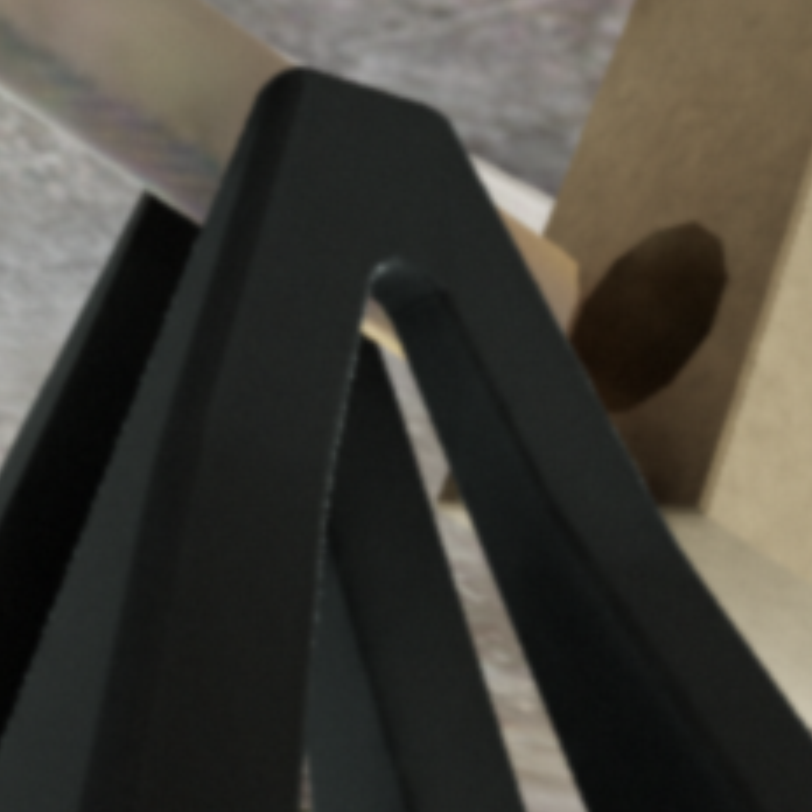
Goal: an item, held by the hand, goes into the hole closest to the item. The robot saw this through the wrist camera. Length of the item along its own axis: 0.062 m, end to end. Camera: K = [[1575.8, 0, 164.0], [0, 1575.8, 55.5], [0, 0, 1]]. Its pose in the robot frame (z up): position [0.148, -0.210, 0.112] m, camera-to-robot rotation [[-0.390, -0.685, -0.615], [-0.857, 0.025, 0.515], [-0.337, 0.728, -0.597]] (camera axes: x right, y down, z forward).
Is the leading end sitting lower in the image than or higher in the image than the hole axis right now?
Lower
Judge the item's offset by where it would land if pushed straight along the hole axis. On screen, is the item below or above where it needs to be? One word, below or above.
below
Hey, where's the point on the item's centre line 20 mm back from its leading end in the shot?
(310, 188)
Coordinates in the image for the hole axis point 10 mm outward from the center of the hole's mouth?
(538, 247)
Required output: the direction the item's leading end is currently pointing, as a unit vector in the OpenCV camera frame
[0.81, 0.55, 0.21]
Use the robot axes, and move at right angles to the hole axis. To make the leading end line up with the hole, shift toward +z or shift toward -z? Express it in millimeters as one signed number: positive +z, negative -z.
-1
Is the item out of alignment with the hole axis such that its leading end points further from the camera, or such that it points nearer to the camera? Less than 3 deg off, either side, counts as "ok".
ok
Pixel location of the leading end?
(515, 326)
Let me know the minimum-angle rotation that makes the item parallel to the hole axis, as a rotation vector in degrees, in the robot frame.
[0, 0, 0]
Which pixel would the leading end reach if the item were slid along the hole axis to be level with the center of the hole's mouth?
(565, 359)
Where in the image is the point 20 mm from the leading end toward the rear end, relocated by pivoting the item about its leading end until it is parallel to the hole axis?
(309, 189)
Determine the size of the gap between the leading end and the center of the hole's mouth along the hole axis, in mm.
5
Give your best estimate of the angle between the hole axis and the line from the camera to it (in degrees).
59.1
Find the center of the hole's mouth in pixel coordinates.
(641, 318)
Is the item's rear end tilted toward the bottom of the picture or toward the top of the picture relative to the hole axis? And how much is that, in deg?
0.3 deg up
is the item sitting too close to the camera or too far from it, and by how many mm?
too far from the camera, 6 mm
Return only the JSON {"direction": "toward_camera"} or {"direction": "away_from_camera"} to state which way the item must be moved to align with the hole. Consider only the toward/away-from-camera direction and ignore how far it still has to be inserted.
{"direction": "toward_camera"}
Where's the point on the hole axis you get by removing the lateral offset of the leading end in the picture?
(590, 283)
